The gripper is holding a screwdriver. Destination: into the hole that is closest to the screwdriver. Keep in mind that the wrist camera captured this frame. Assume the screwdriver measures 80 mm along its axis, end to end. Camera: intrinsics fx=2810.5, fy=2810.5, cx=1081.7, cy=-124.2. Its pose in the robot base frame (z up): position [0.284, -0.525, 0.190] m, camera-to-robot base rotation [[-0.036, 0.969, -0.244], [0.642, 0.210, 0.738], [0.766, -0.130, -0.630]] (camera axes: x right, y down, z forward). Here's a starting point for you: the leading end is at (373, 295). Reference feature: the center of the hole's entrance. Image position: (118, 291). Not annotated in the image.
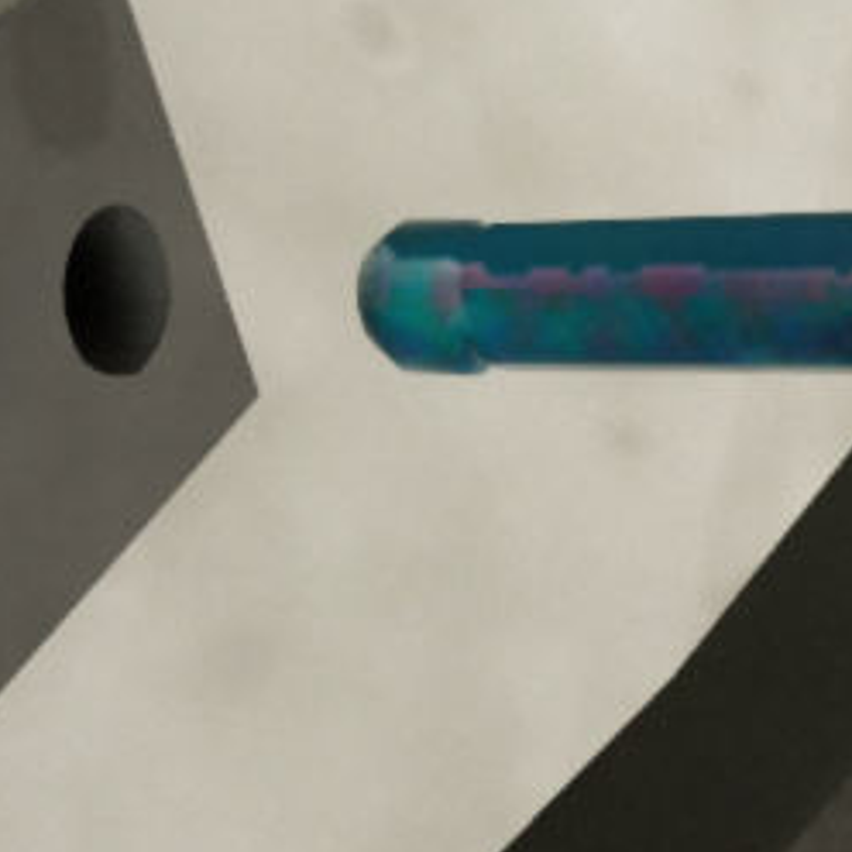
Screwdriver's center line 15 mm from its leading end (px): (650, 291)
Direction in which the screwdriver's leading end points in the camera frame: [-0.98, 0.04, 0.20]
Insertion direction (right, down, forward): [-0.96, 0.06, 0.29]

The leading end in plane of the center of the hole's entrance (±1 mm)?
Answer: No
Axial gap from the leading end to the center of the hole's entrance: 15.3 mm
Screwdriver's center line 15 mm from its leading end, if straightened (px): (639, 291)
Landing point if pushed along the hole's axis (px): (116, 299)

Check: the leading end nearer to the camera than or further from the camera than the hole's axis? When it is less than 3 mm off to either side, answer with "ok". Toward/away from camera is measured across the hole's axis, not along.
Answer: ok

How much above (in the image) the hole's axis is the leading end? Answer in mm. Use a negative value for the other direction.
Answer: -0.4

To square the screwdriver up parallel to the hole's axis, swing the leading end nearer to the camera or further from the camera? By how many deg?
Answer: 5° further

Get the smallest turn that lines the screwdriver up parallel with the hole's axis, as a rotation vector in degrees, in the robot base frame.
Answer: [5, 0, 0]

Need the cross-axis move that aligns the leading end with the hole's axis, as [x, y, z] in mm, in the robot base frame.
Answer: [-0.4, 0.1, 0.0]

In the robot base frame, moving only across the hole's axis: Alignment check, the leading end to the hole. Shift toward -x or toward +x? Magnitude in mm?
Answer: 0.4 mm -x
